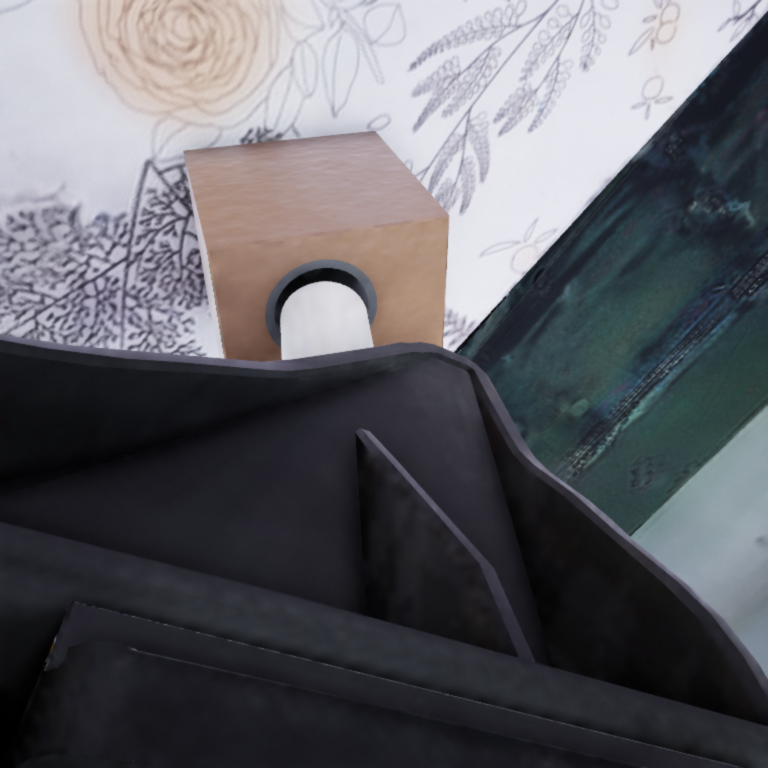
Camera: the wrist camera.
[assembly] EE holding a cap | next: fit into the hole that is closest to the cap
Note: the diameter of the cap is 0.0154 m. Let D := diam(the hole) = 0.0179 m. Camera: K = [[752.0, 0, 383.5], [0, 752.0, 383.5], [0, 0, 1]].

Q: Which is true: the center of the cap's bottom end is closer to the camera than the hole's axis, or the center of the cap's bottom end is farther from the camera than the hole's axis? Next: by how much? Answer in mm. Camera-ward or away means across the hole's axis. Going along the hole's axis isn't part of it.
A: Closer, 2.3 mm

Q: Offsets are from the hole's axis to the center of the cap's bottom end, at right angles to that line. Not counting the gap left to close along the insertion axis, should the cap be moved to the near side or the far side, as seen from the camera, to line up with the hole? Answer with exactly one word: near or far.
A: far

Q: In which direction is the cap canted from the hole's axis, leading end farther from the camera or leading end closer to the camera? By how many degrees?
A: 0°

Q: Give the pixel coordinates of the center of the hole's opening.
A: (322, 311)

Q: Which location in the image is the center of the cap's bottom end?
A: (323, 316)

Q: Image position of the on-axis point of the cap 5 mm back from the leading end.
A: (325, 332)

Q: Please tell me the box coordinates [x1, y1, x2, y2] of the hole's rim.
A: [274, 267, 368, 351]

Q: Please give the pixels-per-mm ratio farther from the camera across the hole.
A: 4.5

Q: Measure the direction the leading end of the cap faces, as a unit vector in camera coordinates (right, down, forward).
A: [-0.13, -0.64, 0.76]

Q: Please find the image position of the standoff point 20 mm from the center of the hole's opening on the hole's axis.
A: (349, 371)

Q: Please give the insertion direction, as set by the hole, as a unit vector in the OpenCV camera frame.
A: [-0.29, -0.57, 0.77]

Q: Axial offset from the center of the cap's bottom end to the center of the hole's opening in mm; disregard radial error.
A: 5.3 mm

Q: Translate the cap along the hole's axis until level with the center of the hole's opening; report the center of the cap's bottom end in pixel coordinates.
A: (317, 301)
